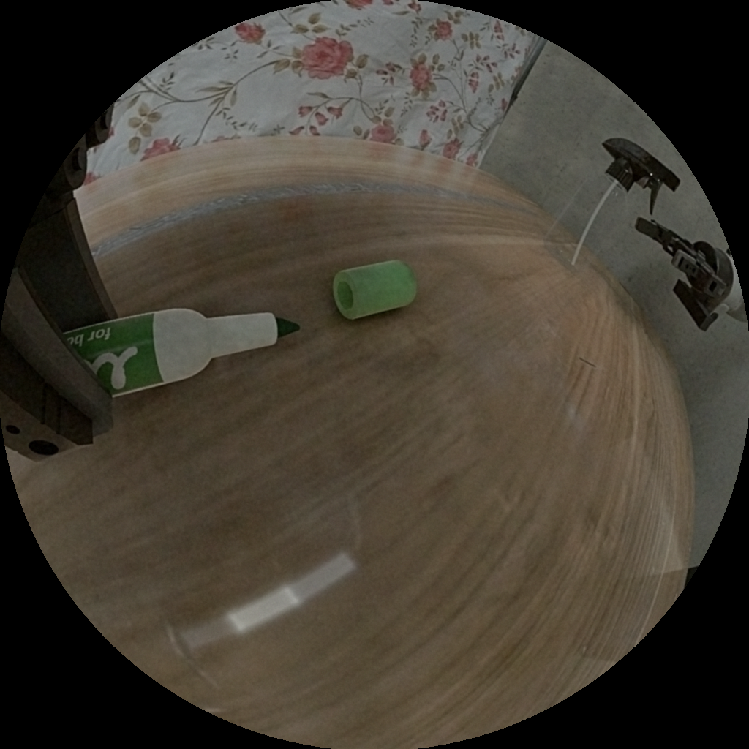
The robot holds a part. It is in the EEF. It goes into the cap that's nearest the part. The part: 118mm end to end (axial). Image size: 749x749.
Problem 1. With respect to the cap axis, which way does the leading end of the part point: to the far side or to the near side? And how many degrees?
4.9° to the far side

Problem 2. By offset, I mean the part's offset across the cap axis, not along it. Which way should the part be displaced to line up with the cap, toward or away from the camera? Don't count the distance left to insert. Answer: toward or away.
away

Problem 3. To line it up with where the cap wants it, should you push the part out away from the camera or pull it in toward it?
Push out

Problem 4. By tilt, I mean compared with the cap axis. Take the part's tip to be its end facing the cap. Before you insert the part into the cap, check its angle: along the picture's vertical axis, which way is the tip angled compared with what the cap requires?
Down

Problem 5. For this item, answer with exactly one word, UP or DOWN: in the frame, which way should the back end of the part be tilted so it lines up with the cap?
DOWN

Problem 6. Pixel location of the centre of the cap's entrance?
(345, 295)

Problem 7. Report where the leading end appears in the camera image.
(298, 326)

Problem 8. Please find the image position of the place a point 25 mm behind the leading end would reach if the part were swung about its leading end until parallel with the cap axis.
(205, 360)

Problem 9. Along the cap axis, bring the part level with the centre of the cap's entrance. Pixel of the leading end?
(360, 307)
